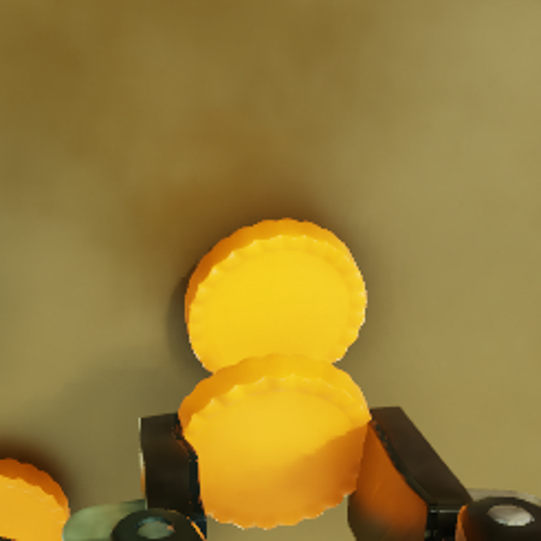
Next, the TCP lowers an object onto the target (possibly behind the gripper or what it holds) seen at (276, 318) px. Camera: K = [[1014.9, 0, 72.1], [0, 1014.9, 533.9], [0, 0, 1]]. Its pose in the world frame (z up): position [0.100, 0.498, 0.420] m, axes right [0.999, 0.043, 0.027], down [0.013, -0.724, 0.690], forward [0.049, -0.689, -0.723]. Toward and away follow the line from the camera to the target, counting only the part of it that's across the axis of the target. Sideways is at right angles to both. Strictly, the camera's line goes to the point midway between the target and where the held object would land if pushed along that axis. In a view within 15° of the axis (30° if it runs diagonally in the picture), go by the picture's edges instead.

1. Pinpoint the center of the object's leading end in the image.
(267, 432)
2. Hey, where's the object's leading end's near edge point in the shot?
(244, 357)
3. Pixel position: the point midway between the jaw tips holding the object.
(266, 467)
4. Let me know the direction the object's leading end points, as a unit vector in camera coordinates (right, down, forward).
[0.00, -0.71, 0.70]
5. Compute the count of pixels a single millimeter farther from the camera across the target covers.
4.7
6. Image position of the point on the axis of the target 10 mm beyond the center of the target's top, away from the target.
(286, 349)
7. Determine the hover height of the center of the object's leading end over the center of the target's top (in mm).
27.2
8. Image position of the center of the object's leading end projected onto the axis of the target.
(306, 409)
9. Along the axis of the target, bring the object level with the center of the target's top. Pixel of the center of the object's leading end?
(243, 340)
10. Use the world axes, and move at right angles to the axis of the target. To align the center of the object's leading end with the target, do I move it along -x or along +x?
+x
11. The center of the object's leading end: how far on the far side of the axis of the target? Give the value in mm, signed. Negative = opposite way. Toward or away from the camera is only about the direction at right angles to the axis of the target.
2.2
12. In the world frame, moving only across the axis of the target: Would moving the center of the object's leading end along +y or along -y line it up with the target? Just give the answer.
+y
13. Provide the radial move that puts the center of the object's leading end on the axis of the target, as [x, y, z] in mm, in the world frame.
[5.3, 4.7, 0.0]
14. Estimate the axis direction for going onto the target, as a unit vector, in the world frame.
[0.00, 0.00, -1.00]
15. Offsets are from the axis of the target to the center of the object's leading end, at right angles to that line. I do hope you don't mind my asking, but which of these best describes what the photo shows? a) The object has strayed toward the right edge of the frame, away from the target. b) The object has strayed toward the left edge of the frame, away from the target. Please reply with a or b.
b
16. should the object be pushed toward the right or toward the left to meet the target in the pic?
toward the right
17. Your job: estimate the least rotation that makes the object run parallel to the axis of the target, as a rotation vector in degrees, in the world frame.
[-2, 1, 0]
